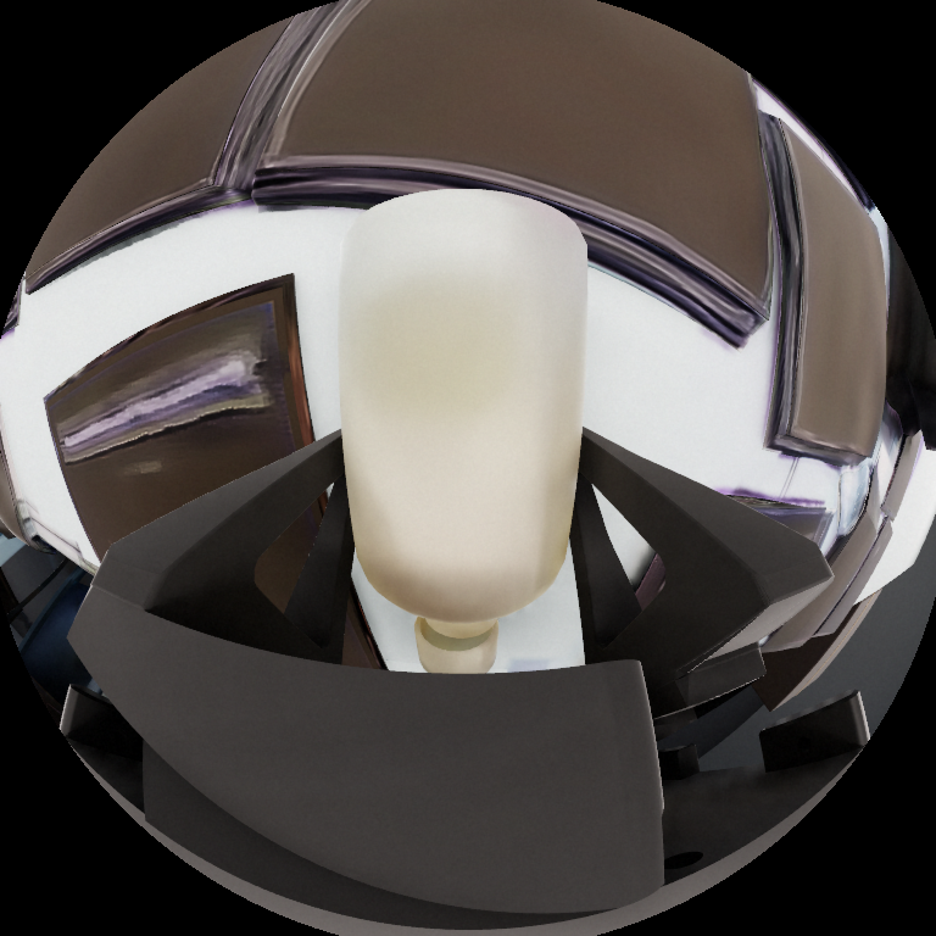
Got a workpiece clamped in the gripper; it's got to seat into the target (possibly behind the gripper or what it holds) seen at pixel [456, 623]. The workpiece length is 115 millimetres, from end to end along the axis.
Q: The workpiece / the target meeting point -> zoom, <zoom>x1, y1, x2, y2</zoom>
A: <zoom>250, 290, 710, 750</zoom>
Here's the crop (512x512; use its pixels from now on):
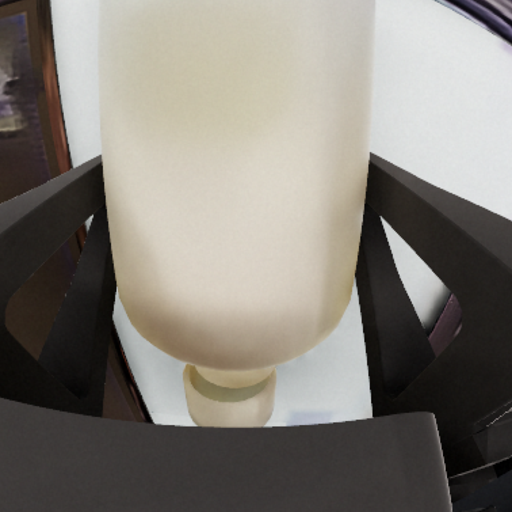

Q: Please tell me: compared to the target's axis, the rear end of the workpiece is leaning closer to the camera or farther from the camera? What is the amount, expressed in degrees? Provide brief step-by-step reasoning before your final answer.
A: If it were straight, the workpiece would be seen about 45° from end-on
It's seen about 45° from end-on
Its rear end leans 45 - 45 = 0°
So: 0°

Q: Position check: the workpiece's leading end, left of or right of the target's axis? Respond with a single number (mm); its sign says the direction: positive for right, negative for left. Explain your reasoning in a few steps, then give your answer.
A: Leading end at (234, 357), target at (229, 371)
Gap along the axis ≈ 6.0 mm
Pushed straight in, it lands at (235, 370)
Its miss has a component of 5.5 px right
Scale that way ≈ 3.11 px/mm
Offset = 5.5 / 3.11 = 1.8 mm
So: 1.8

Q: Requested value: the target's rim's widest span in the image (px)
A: 83

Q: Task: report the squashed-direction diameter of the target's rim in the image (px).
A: 59

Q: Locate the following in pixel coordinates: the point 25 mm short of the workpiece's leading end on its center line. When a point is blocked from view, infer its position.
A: (235, 293)

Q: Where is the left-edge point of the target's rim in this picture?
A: (188, 371)

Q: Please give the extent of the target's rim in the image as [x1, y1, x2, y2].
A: [188, 343, 270, 402]

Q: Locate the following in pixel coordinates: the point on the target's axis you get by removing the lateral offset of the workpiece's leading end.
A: (229, 358)
